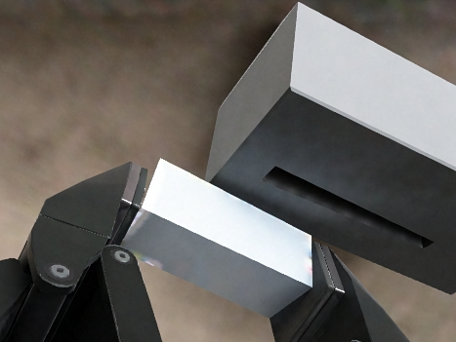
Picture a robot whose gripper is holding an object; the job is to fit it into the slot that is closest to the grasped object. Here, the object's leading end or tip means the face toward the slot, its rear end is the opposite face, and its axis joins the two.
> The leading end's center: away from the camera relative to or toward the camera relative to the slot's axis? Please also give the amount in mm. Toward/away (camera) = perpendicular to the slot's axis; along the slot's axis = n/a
toward, 4.9 mm
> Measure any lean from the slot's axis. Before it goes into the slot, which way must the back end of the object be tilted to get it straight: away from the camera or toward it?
The back end must be tilted 9° away from the camera.
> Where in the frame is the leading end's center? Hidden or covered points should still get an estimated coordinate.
(237, 198)
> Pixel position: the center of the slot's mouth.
(353, 209)
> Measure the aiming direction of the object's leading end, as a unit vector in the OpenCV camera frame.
[0.15, -0.66, 0.73]
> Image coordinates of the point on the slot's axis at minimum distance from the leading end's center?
(353, 218)
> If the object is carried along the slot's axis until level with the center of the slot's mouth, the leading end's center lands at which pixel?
(239, 190)
